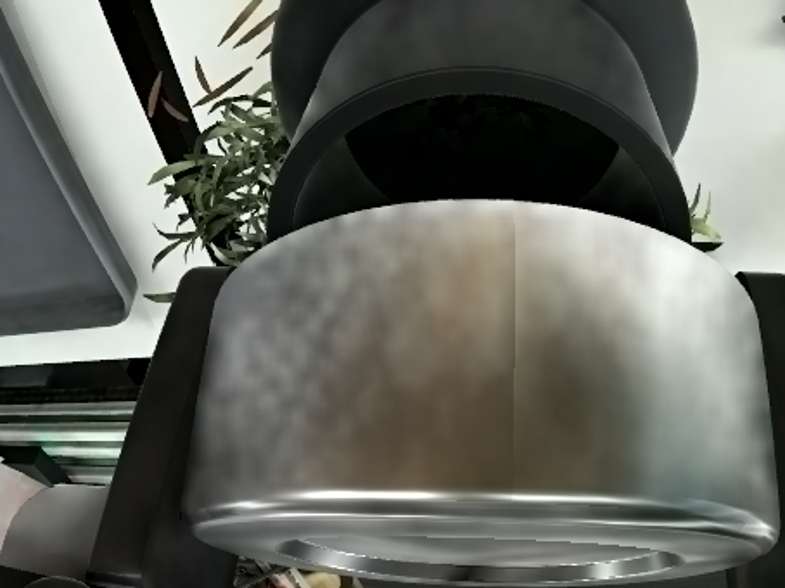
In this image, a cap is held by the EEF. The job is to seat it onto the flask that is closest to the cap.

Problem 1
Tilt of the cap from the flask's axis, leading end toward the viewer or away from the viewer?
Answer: toward
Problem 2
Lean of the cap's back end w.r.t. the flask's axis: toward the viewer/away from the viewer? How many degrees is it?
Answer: away, 19 degrees
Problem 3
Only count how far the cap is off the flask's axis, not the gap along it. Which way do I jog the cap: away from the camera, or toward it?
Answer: toward
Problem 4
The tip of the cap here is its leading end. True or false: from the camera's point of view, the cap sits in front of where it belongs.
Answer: False
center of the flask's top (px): (477, 264)
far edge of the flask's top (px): (473, 399)
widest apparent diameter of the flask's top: 430 px
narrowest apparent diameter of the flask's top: 328 px
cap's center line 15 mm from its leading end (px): (481, 490)
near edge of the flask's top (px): (482, 65)
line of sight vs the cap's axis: 67 degrees
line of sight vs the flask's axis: 41 degrees
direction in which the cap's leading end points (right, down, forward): [0.05, -0.91, 0.40]
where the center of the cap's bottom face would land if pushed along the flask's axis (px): (487, 284)
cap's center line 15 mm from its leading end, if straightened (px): (481, 471)
